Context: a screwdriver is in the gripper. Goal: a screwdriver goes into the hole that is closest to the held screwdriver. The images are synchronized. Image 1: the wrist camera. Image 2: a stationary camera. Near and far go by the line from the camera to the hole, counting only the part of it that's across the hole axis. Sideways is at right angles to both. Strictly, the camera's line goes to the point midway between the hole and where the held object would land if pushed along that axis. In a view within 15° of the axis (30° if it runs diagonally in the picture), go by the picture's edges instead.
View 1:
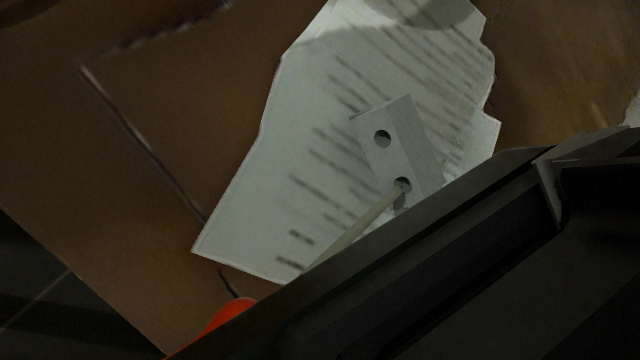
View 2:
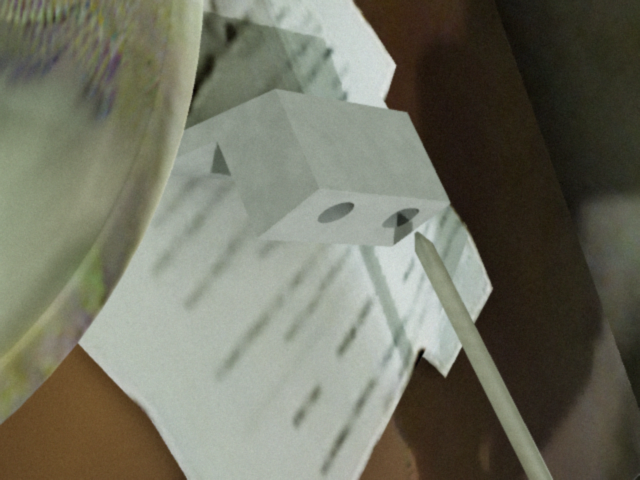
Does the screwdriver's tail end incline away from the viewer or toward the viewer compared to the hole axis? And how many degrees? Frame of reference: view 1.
Toward, 1 deg

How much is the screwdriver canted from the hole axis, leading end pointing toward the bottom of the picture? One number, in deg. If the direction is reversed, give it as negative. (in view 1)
-1

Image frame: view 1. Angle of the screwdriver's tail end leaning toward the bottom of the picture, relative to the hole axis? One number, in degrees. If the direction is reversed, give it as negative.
+1

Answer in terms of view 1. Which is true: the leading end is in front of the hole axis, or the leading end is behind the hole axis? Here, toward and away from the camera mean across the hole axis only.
In front

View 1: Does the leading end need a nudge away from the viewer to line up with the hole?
Yes
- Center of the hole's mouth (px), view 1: (402, 185)
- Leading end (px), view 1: (401, 186)
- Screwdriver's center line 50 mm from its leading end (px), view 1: (359, 227)
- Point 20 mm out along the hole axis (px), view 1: (386, 199)
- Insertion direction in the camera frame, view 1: [0.56, -0.38, 0.74]
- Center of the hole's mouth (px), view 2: (400, 218)
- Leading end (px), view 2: (416, 232)
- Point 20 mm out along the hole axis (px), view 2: (428, 278)
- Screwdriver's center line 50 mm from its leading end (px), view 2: (494, 386)
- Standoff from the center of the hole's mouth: 7.2 mm
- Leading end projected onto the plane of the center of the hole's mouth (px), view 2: (406, 210)
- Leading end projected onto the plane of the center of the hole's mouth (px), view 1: (407, 181)

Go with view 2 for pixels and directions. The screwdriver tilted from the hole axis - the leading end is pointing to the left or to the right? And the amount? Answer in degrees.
Left, 2 deg

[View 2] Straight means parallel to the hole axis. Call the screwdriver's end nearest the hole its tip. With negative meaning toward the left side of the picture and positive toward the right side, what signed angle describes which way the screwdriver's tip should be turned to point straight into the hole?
+2°
